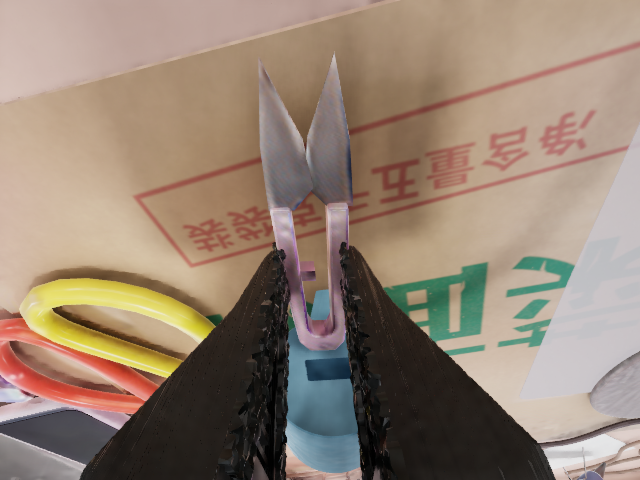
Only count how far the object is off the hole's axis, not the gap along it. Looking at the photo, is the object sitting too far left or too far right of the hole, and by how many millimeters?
Too far left, 3 mm
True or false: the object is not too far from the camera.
False
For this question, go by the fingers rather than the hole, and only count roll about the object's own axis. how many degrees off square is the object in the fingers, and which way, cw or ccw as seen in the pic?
2° cw
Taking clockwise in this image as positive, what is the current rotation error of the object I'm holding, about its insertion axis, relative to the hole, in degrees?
+2°
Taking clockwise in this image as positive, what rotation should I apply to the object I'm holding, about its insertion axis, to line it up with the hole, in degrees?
-2°
